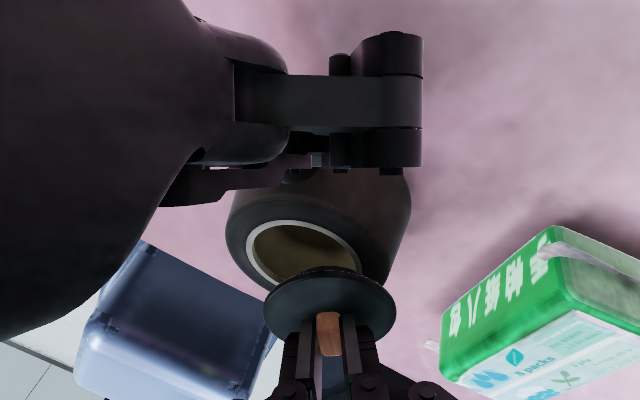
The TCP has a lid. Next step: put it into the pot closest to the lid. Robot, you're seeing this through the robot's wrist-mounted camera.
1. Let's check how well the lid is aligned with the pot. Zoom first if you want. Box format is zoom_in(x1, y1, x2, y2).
zoom_in(210, 120, 490, 400)
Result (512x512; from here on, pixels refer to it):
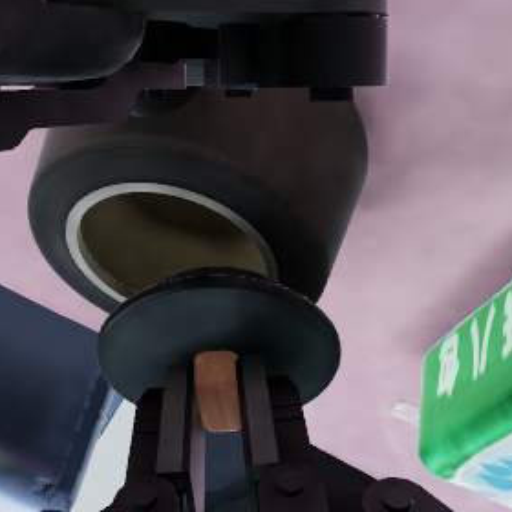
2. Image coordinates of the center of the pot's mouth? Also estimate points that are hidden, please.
[169, 260]
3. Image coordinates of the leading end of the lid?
[218, 318]
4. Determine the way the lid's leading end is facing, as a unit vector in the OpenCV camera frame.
[0.02, -0.65, 0.76]
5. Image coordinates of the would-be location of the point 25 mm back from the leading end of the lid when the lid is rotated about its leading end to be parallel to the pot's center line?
[195, 406]
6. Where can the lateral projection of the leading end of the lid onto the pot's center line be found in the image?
[156, 301]
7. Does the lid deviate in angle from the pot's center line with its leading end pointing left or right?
left
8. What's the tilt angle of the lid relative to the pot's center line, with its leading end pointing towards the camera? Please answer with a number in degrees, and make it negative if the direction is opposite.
-5
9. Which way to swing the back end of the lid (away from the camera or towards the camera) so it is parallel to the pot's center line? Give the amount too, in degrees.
away, 5 degrees
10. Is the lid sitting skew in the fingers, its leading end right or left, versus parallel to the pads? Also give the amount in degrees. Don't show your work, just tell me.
right, 3 degrees
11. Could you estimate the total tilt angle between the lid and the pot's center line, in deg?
13 degrees
